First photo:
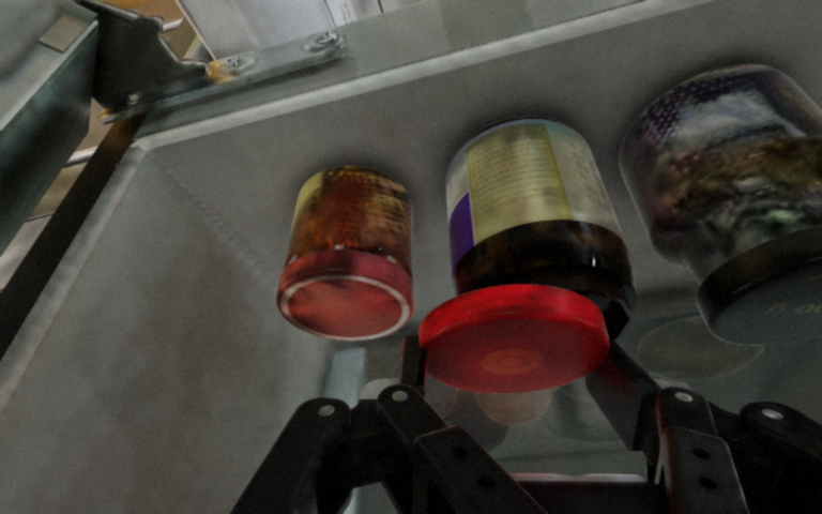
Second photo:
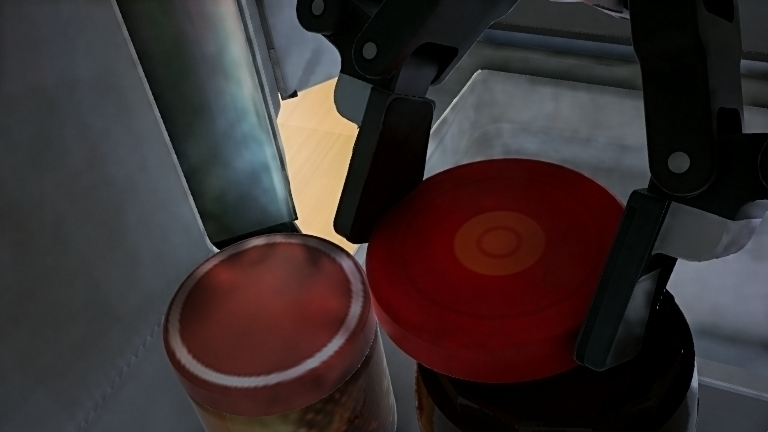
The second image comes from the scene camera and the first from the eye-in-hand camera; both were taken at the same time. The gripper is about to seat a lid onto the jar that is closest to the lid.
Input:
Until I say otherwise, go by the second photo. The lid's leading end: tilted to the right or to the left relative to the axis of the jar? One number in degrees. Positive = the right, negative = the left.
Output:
1

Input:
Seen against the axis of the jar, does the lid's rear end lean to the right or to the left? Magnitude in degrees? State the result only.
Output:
1° left
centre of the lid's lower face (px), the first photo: (508, 333)
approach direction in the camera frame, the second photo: [0.14, 0.72, 0.68]
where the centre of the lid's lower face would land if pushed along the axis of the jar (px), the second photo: (502, 281)
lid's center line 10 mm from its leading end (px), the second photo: (499, 245)
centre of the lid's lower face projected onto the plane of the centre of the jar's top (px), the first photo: (507, 326)
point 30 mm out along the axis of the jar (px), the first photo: (567, 414)
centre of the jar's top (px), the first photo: (549, 331)
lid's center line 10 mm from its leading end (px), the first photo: (511, 359)
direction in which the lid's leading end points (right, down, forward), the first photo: [0.02, -0.80, 0.60]
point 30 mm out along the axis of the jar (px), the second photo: (550, 229)

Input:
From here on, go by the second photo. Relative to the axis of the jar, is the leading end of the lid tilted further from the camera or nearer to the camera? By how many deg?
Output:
1° nearer
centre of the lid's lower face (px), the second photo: (502, 274)

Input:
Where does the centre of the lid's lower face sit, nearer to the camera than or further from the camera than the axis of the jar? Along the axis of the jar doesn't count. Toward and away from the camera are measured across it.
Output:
further
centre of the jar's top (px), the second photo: (551, 321)

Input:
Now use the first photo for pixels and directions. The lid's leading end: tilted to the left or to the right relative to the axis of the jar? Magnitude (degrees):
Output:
1° right

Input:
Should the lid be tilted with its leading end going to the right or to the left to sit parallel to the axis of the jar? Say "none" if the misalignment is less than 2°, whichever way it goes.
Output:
none
